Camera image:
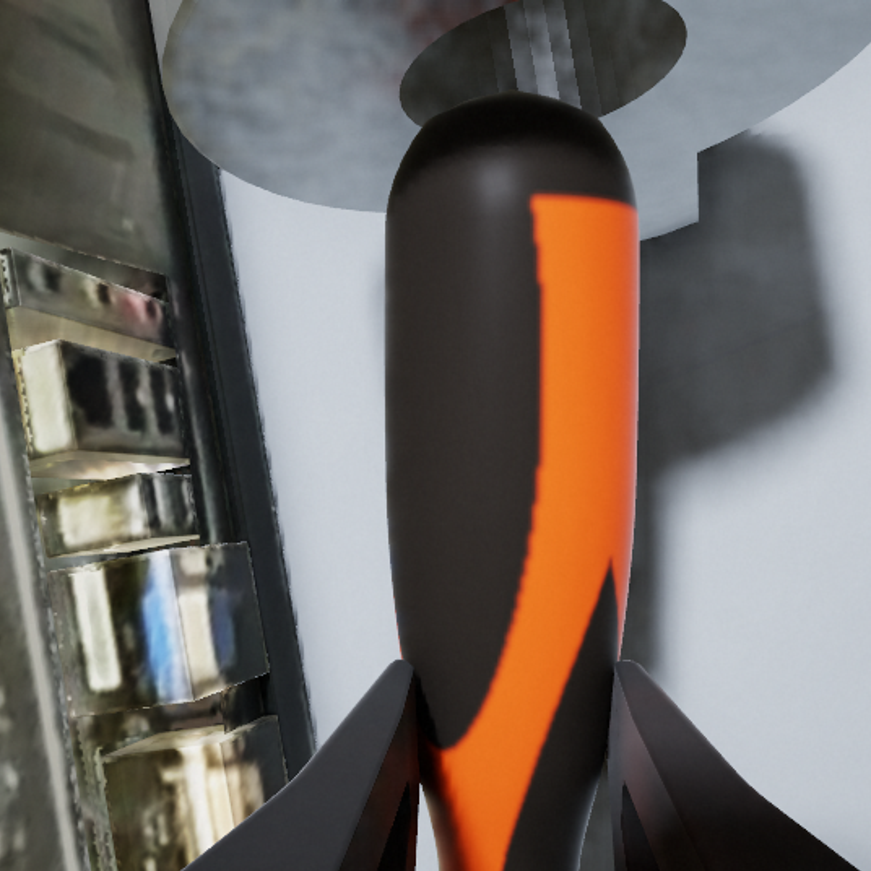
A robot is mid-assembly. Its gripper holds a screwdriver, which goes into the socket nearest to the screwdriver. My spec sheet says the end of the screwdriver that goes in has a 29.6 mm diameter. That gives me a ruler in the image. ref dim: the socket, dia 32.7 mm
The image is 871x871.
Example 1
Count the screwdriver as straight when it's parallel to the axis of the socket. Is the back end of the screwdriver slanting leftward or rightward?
It slants leftward.

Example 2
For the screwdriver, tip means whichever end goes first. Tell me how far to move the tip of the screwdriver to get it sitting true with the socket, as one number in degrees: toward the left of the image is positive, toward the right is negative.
10°

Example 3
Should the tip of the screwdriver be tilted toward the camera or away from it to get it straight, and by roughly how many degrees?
Away from the camera, 10°

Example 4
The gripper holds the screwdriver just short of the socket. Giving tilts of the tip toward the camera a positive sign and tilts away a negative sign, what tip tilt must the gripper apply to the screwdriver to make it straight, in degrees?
-10°

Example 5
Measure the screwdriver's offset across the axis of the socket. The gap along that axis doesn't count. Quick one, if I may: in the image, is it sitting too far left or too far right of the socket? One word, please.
left

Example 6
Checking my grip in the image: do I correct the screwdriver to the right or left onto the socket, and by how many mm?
Right, 3.5 mm

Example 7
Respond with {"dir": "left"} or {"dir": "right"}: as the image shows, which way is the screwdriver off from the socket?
{"dir": "left"}
